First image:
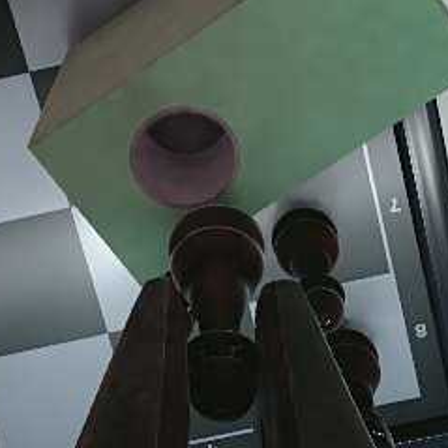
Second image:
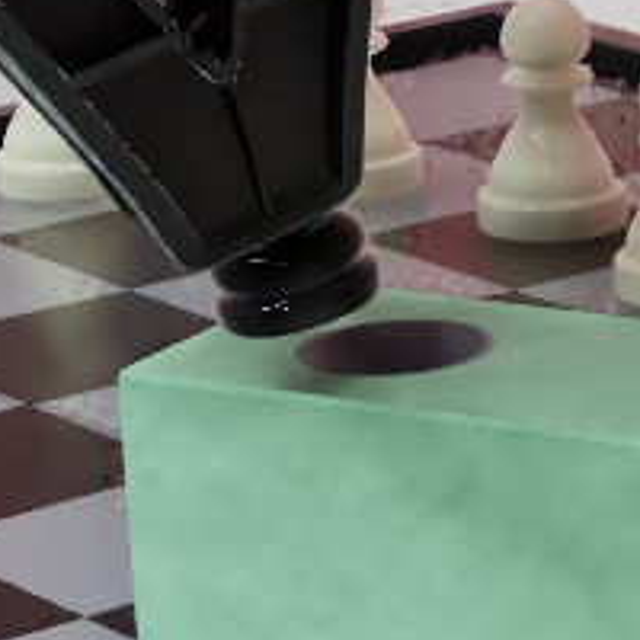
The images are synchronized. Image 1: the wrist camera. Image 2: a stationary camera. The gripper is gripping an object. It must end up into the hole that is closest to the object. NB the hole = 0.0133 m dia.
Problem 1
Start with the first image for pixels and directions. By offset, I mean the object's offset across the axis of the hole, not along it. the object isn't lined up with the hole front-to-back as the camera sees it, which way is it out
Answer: back, away from the camera
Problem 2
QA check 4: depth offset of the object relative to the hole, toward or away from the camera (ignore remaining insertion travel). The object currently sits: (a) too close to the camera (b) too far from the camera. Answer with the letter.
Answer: b
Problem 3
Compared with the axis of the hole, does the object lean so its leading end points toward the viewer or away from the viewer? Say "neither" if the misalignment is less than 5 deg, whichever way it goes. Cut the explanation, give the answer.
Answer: Toward
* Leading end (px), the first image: (216, 240)
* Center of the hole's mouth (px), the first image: (185, 158)
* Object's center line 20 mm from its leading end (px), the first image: (222, 388)
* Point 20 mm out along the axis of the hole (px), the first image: (183, 249)
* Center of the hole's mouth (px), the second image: (394, 347)
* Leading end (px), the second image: (303, 305)
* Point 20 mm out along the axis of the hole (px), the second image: (377, 83)
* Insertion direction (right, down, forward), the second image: [0.08, 0.96, 0.27]
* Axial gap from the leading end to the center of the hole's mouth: 0.006 m
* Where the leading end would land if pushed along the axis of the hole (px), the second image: (308, 379)
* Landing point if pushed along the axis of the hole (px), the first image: (215, 215)
